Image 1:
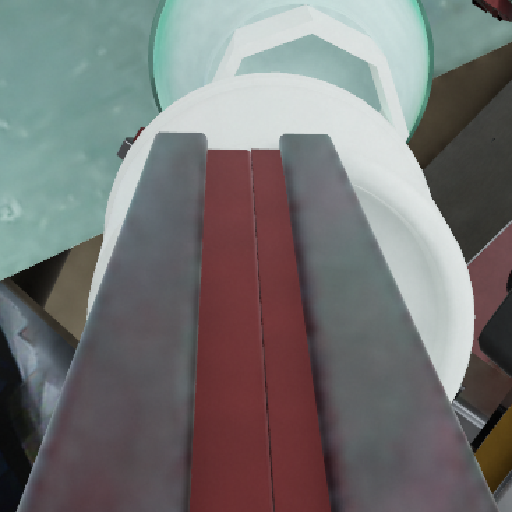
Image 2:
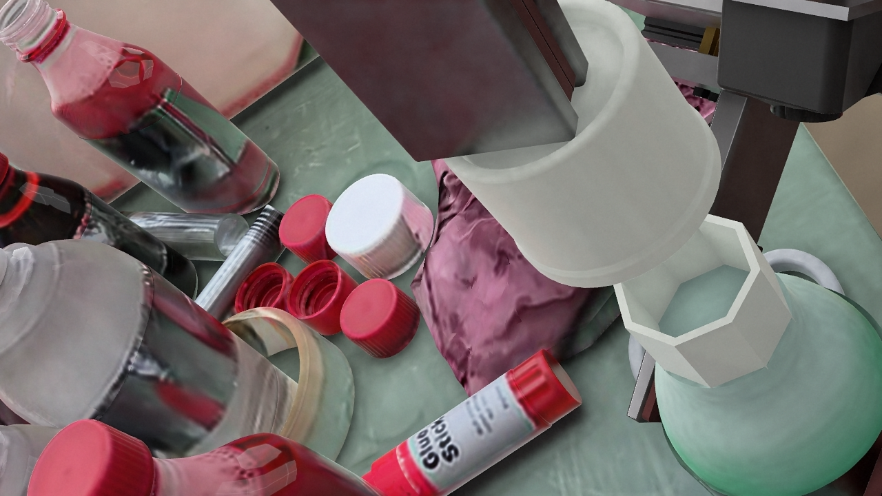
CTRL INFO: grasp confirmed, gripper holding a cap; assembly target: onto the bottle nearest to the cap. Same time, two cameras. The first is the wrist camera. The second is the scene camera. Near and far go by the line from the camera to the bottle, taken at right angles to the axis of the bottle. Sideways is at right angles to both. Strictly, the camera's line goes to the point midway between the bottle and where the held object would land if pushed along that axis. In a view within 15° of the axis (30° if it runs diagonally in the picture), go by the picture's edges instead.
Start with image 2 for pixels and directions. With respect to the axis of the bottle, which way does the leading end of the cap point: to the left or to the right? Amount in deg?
0 degrees
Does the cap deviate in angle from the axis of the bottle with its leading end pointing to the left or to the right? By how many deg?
0 degrees
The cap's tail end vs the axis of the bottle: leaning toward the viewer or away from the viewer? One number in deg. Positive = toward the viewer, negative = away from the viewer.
-1
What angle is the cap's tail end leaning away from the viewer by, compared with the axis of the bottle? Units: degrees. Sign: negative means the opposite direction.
1
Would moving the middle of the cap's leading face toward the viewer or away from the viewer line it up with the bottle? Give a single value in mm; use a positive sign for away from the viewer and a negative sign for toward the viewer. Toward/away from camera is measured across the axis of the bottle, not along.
5.9
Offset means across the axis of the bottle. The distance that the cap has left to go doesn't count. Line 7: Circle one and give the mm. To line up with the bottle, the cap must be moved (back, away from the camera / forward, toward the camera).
Back, away from the camera, 5.9 mm
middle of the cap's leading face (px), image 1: x=269, y=233
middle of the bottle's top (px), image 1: x=305, y=128
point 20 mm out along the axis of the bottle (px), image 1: x=314, y=170
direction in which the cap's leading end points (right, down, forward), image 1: [-0.06, -0.38, 0.92]
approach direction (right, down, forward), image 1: [-0.04, -0.40, 0.92]
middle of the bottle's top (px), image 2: x=682, y=275
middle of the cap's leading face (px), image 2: x=618, y=196
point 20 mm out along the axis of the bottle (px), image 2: x=634, y=213
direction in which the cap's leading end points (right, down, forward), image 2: [0.54, 0.51, 0.67]
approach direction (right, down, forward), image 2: [0.53, 0.49, 0.69]
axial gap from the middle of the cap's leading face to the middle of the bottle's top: 31.8 mm
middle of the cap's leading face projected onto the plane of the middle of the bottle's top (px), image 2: x=699, y=299
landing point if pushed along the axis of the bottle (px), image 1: x=265, y=154
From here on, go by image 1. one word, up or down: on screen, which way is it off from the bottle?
down
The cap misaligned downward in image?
Yes
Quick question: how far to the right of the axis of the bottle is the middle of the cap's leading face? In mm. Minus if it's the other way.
-5.0
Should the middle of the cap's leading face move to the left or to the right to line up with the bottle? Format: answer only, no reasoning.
right
